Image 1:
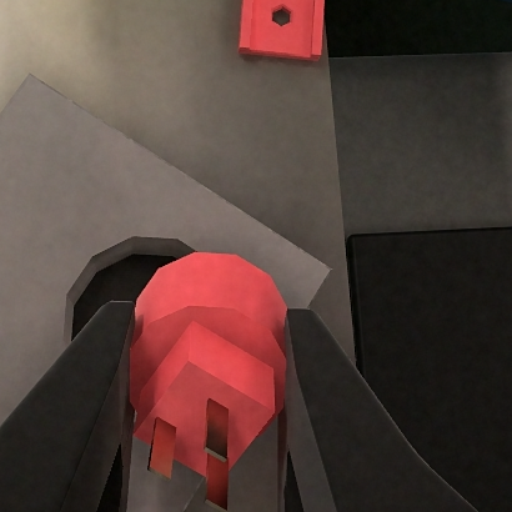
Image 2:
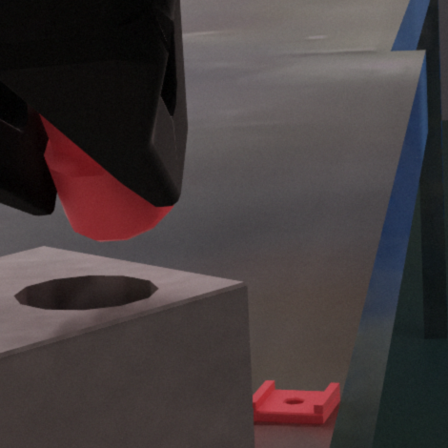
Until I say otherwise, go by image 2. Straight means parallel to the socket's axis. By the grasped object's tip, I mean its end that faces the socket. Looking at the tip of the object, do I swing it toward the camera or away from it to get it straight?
Toward
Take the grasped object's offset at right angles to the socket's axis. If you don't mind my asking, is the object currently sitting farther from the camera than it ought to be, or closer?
closer
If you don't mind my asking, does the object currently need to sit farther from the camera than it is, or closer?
farther
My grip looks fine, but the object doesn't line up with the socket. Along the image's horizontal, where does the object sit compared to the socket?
To the right of it.
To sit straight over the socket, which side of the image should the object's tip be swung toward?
Left
